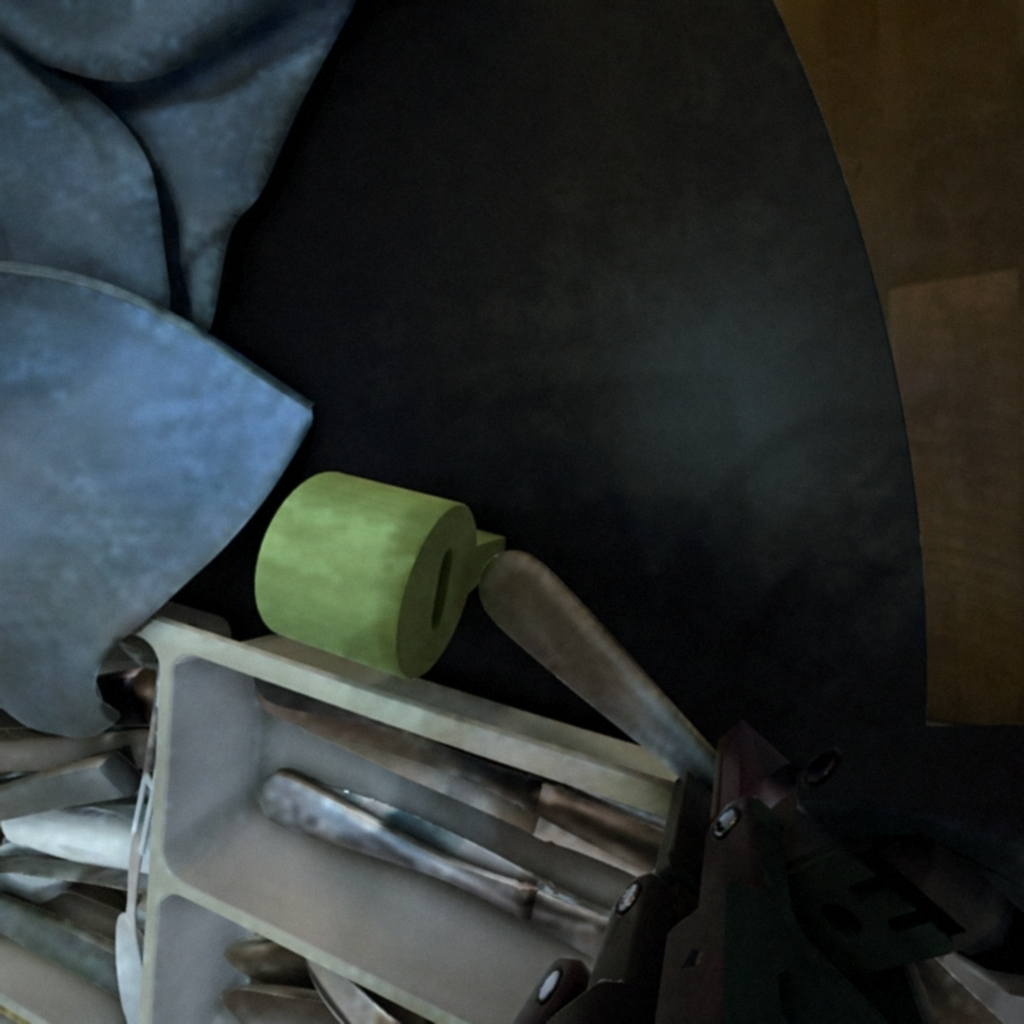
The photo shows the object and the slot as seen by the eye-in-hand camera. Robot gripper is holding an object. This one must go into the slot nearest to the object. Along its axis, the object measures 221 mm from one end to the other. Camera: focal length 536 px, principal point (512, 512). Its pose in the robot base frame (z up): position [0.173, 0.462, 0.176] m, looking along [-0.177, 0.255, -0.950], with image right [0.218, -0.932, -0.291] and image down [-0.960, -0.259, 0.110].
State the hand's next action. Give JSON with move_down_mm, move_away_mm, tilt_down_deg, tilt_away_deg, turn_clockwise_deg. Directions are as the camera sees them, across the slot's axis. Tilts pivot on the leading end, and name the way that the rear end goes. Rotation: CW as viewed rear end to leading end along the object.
{"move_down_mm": 10.1, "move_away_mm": -4.4, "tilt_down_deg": -27, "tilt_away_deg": -2, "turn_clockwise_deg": 0}
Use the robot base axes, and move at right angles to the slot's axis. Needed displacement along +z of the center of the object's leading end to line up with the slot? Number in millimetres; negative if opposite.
7.3
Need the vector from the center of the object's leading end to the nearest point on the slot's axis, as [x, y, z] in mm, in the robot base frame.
[-8.2, -0.2, 7.3]
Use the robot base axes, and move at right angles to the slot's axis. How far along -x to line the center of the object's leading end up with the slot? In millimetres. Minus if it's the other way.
8.2
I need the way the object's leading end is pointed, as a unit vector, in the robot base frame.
[0.42, 0.90, -0.12]
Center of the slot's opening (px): (441, 590)
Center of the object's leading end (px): (486, 563)
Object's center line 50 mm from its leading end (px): (634, 704)
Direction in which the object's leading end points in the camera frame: [-0.71, -0.65, 0.27]
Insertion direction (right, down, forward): [-0.94, -0.23, 0.26]
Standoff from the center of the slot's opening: 8.2 mm
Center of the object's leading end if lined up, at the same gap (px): (471, 599)
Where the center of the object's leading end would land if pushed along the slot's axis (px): (458, 555)
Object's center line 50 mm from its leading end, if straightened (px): (680, 616)
